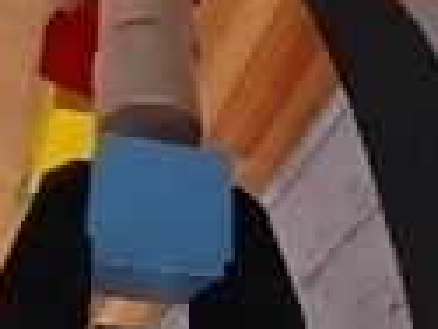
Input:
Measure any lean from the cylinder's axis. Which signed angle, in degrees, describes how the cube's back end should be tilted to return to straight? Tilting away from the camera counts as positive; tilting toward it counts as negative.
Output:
-12°

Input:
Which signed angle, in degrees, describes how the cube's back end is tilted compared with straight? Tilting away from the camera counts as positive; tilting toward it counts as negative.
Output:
+12°

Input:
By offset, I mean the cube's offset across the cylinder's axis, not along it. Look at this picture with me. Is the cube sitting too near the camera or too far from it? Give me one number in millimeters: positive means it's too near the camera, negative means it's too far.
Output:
+5.4 mm

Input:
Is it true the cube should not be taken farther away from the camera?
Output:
No

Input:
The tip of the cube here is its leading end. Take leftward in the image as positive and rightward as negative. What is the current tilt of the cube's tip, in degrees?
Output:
-7°

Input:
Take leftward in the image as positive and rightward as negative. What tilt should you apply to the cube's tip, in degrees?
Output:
7°
